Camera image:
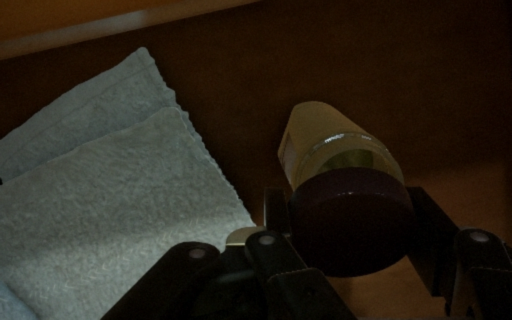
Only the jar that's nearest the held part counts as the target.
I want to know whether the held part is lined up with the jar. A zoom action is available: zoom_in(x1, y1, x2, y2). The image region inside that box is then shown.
zoom_in(220, 40, 480, 300)
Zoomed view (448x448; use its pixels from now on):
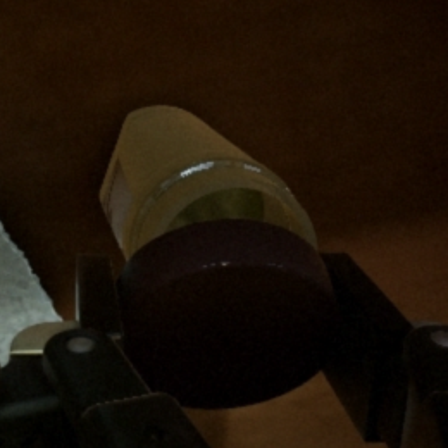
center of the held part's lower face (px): [216, 297]
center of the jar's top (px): [232, 263]
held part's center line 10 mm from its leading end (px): [224, 336]
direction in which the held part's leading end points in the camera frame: [0.00, -0.66, 0.75]
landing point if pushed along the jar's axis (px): [201, 274]
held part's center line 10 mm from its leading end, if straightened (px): [230, 318]

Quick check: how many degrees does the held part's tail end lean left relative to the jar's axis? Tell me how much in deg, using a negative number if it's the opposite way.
+3

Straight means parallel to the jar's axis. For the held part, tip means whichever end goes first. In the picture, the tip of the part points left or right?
right

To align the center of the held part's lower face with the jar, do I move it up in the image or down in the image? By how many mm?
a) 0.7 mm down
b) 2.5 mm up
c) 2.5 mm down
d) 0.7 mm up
b

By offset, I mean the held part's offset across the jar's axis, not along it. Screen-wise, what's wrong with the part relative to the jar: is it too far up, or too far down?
It's too far down on the screen.

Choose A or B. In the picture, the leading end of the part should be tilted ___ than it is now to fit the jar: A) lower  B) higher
A

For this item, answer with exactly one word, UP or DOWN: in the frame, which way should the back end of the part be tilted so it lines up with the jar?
UP

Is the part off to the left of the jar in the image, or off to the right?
It's off to the left.

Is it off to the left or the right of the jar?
left
